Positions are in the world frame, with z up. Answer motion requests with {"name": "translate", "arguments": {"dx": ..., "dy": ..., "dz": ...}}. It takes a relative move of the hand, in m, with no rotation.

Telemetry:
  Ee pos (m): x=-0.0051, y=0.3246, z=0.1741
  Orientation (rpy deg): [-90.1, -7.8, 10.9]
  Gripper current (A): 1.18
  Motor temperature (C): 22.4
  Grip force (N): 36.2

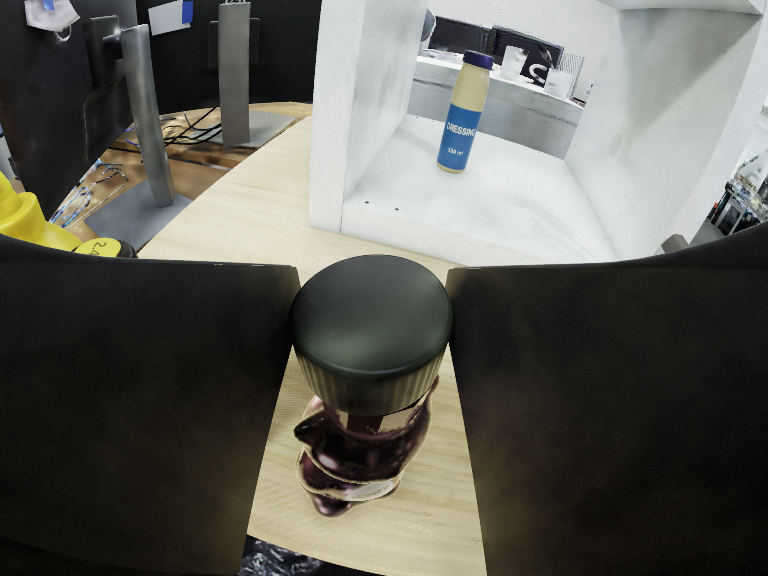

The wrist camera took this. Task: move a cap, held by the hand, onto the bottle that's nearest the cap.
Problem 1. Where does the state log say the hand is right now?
x=-0.0051, y=0.3246, z=0.1741

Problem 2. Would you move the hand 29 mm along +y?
{"name": "translate", "arguments": {"dx": 0.0000, "dy": 0.0290, "dz": 0.0000}}

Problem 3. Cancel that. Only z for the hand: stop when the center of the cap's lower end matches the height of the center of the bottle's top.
{"name": "translate", "arguments": {"dx": 0.0000, "dy": 0.0000, "dz": -0.0054}}
